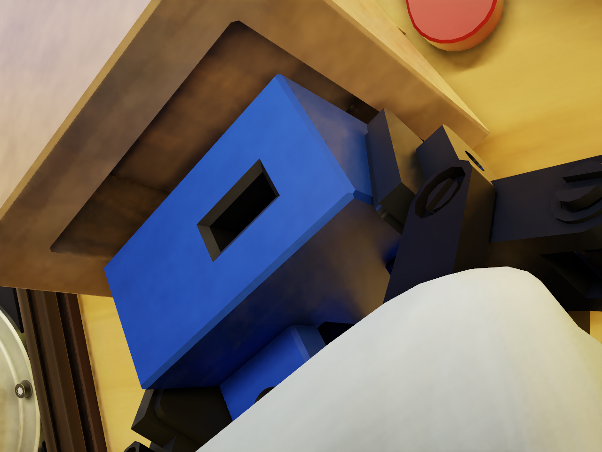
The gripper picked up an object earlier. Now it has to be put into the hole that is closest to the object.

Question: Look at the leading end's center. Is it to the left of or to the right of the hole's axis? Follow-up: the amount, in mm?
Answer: right, 3.8 mm
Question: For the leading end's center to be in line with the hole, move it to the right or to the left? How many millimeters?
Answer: left, 3.8 mm
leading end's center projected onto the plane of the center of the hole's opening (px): (287, 200)
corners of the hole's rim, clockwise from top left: (234, 17), (436, 148), (283, 288), (46, 251)
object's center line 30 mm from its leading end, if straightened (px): (348, 307)
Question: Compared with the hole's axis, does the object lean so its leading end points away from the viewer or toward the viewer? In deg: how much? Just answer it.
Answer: toward, 1 degree
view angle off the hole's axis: 55 degrees
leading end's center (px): (295, 213)
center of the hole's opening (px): (266, 193)
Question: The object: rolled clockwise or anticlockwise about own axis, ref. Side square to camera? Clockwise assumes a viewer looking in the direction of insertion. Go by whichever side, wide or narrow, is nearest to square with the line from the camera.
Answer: anticlockwise
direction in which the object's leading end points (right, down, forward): [-0.42, -0.76, 0.50]
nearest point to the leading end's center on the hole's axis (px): (273, 206)
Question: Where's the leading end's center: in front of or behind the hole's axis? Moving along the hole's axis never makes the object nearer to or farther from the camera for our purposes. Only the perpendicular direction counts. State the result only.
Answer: behind
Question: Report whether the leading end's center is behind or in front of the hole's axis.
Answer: behind
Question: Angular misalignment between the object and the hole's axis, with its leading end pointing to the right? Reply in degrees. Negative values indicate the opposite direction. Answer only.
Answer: +1
